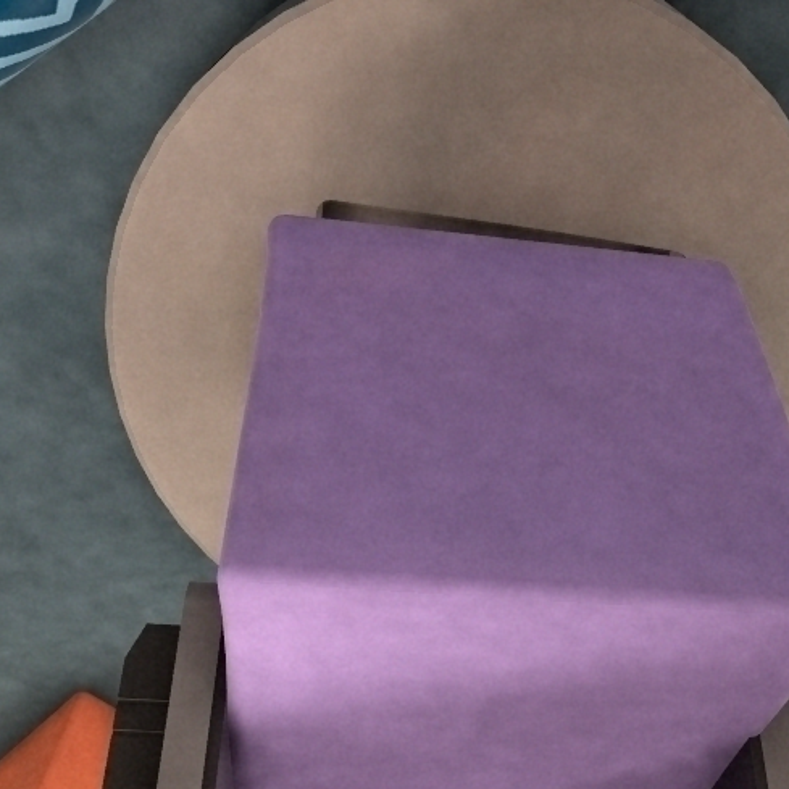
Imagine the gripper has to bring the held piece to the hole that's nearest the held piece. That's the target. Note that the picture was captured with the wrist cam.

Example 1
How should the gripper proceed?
Swing the held piece's back end 12 degrees closer to the camera, pivoting on its leading end. Shift the held piece 1 mm right and 13 mm farther from the camera. Then guide it straight in.
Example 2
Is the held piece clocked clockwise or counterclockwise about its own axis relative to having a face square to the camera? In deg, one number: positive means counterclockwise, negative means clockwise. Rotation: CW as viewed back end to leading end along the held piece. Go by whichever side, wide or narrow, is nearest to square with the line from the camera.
-11
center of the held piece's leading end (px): x=474, y=414
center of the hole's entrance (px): x=476, y=398
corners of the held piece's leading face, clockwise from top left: x=270, y=207, x=730, y=257, x=613, y=554, x=281, y=533
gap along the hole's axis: 32 mm
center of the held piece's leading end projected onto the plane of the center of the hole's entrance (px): x=470, y=339
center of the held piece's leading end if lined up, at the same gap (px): x=481, y=477
